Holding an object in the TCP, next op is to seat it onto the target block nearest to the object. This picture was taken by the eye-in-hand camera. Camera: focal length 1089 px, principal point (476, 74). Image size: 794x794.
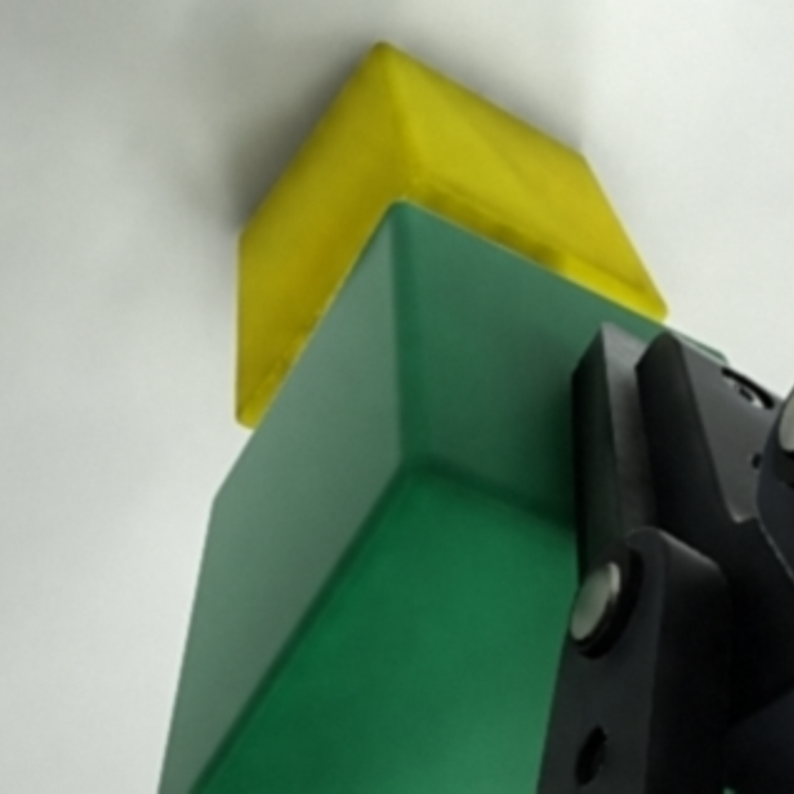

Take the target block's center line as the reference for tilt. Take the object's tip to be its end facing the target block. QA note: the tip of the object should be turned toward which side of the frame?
Left
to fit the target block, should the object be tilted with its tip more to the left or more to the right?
left
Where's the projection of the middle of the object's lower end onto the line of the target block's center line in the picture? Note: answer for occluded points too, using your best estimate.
(484, 475)
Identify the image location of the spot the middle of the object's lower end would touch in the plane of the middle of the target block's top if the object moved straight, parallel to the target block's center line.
(443, 322)
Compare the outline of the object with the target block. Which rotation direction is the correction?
Clockwise
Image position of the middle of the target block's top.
(457, 370)
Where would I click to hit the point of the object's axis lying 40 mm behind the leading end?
(507, 686)
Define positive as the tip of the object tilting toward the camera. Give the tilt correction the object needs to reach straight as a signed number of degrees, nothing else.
8
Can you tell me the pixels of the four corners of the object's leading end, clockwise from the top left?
(394, 189), (728, 351), (532, 624), (209, 499)
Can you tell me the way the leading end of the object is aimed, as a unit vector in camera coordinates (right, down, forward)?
[-0.10, -0.32, 0.94]
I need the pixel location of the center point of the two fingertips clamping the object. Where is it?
(533, 587)
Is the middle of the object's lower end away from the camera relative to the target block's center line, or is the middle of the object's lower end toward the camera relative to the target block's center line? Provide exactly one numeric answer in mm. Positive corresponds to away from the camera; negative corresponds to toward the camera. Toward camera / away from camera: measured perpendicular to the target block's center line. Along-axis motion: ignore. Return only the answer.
-10
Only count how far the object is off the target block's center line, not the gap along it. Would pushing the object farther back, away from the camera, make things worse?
No
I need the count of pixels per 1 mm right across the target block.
6.6
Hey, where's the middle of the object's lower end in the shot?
(469, 425)
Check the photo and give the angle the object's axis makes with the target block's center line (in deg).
8°
